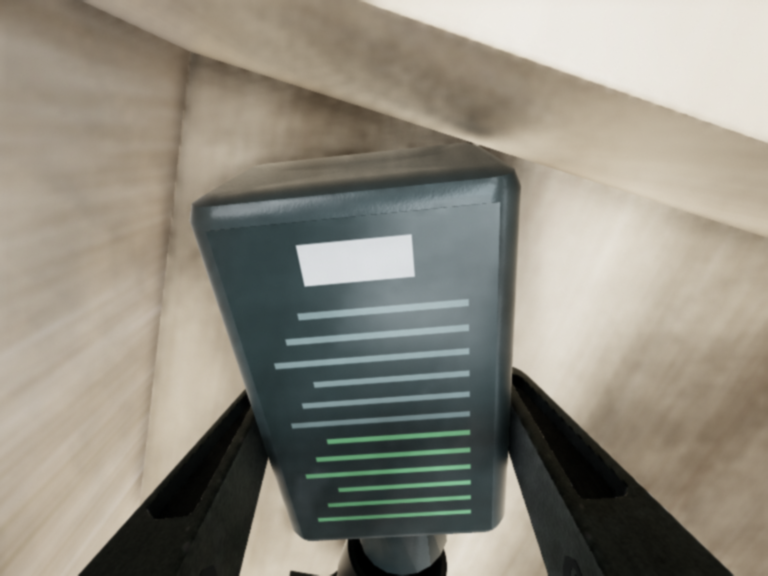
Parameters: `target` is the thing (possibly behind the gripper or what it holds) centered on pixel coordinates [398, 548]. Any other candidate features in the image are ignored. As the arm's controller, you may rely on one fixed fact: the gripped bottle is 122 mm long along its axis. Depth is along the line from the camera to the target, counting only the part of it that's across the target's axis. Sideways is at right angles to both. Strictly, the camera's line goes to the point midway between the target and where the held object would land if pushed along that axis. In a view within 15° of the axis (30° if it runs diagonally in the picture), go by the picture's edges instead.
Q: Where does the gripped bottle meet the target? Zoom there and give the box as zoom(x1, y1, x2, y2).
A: zoom(280, 210, 640, 570)
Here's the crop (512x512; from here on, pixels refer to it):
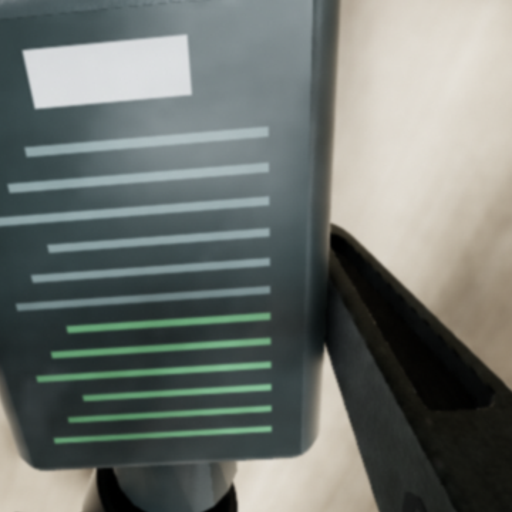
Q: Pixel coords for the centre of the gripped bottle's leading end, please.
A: (175, 450)
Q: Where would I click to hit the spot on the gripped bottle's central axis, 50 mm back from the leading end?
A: (155, 297)
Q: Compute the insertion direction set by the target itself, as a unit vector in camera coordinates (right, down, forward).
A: [-0.28, 0.90, 0.33]
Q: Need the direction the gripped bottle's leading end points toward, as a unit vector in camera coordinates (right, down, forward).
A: [0.10, 0.89, 0.45]
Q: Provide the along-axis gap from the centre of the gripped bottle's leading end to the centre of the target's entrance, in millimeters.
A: 8.6 mm
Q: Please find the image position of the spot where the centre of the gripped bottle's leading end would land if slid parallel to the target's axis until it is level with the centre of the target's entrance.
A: (165, 474)
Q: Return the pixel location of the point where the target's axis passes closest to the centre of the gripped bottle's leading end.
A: (178, 457)
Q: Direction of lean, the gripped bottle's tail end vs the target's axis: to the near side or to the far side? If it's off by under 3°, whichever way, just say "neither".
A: near side
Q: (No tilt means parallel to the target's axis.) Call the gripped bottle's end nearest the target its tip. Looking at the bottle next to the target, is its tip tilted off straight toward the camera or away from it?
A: Its tip is tilted off away from the camera.
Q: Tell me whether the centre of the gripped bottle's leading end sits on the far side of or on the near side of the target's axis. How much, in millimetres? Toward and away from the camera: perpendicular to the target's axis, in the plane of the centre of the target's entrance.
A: far side, 1.3 mm
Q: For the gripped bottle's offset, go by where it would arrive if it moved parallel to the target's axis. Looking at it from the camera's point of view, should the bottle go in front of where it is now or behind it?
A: front
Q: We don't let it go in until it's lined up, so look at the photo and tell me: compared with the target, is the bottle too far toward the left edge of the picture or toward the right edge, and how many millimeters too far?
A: Toward the left edge, 1.3 mm
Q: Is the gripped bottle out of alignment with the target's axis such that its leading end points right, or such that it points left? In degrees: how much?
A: right, 18°
